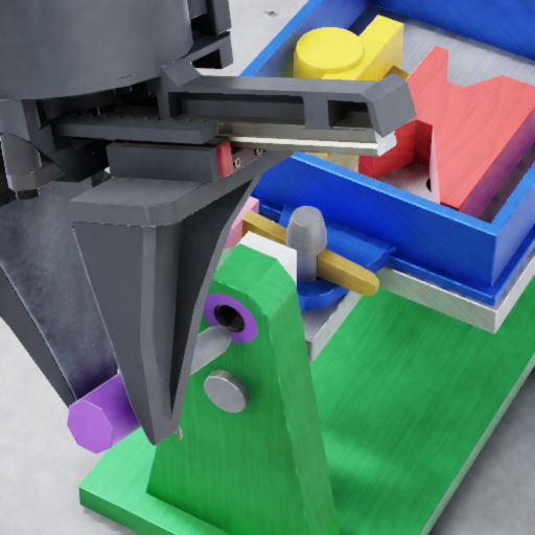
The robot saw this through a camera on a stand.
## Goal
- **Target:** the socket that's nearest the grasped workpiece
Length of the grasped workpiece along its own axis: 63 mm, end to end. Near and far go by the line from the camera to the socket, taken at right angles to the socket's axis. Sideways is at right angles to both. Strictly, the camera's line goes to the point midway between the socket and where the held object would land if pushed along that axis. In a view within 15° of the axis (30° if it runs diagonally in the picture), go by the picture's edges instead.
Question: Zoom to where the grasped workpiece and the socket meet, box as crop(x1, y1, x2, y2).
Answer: crop(180, 290, 290, 400)
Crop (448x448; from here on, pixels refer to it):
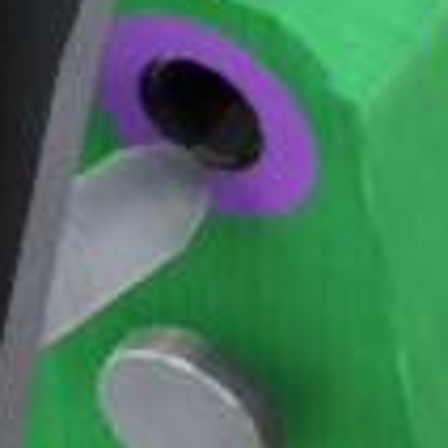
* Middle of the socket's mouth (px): (202, 112)
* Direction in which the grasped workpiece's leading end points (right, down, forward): [0.51, -0.34, 0.79]
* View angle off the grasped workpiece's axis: 40°
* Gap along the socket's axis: 3 mm
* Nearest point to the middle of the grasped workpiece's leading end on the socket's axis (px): (177, 145)
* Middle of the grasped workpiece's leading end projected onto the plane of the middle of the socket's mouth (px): (201, 148)
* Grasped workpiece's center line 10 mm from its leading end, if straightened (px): (103, 278)
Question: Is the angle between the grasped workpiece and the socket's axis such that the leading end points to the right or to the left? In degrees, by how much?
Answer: Right, 12°
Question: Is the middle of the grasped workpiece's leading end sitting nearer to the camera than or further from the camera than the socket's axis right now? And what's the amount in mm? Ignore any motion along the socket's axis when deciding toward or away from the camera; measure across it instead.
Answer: Further, 3 mm
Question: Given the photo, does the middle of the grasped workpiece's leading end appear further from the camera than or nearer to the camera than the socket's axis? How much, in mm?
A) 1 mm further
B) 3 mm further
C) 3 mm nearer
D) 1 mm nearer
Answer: B
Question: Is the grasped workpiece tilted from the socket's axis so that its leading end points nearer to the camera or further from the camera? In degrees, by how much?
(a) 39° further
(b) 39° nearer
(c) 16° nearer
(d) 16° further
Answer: d
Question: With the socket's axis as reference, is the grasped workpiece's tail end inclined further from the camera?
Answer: No
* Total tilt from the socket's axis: 20°
